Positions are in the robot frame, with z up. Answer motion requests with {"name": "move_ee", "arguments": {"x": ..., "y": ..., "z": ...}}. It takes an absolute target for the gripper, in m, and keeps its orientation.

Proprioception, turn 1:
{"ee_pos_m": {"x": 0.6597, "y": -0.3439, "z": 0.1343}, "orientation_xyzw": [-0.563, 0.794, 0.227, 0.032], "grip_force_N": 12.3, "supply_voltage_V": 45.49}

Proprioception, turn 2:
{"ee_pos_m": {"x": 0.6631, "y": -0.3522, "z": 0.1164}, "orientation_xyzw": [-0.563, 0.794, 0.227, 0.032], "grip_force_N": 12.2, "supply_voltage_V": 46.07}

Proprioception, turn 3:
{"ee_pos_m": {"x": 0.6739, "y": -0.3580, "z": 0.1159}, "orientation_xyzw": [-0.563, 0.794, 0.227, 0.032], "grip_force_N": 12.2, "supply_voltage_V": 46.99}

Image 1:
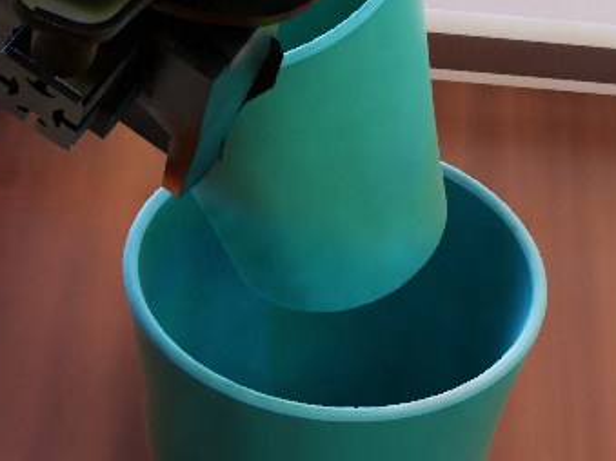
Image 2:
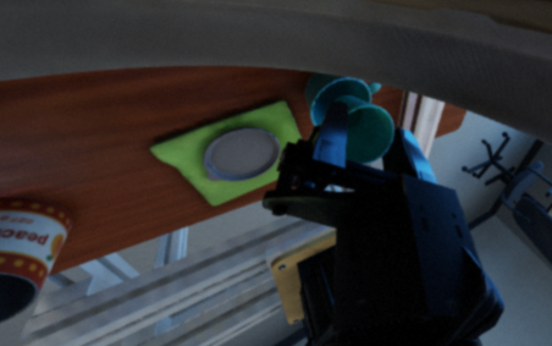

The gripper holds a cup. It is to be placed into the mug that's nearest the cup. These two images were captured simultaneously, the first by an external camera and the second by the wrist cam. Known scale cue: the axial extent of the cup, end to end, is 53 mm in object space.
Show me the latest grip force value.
12.2 N
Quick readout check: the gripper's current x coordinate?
0.6739 m
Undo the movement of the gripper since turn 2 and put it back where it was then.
{"name": "move_ee", "arguments": {"x": 0.6631, "y": -0.3522, "z": 0.1164}}
